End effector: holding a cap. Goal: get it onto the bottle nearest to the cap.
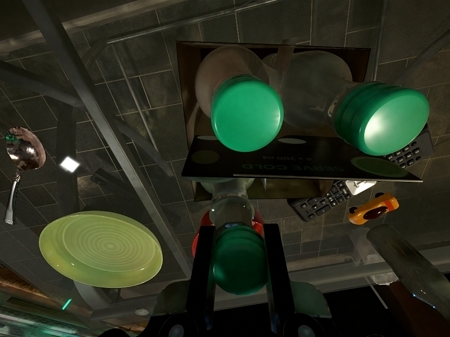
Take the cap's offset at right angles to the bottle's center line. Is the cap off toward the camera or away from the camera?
away from the camera

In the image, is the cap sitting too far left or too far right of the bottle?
Right

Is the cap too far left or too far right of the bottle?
right

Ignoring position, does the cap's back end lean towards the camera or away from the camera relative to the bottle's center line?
towards

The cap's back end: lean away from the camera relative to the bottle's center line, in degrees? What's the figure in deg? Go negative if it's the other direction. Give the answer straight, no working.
-20

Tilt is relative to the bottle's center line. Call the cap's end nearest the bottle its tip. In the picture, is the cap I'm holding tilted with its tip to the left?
No

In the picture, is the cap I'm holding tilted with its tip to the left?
No
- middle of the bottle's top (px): x=234, y=235
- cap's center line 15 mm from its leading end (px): x=240, y=269
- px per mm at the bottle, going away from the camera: 1.3
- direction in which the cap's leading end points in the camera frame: [0.07, -0.20, 0.98]
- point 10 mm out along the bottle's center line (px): x=236, y=252
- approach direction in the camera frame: [-0.05, -0.51, 0.86]
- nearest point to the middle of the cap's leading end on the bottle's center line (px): x=235, y=243
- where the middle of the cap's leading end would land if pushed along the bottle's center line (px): x=238, y=239
